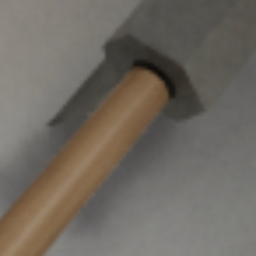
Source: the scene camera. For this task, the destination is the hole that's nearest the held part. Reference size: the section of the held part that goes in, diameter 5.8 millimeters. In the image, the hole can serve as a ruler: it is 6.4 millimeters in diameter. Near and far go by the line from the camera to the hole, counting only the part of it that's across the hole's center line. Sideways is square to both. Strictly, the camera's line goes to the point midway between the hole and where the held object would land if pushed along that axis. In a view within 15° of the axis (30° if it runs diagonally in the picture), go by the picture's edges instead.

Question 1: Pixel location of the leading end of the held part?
[151, 83]
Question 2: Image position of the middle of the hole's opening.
[153, 79]
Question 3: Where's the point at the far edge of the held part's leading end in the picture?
[143, 92]
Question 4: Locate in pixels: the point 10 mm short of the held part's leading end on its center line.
[101, 142]
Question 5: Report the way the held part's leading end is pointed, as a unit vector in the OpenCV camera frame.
[0.51, -0.67, 0.54]
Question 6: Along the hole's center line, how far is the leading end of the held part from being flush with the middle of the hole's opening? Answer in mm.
1 mm
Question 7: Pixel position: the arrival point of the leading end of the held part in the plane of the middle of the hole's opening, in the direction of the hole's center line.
[157, 75]
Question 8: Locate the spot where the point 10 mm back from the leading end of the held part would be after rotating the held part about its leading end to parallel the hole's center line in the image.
[100, 144]
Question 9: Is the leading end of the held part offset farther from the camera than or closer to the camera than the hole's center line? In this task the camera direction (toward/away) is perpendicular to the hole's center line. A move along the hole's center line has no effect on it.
closer
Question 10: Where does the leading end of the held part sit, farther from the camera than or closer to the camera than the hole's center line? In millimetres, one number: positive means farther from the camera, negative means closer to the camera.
-2
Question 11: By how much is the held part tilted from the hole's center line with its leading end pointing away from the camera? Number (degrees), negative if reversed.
4
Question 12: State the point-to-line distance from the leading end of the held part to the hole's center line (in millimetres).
2
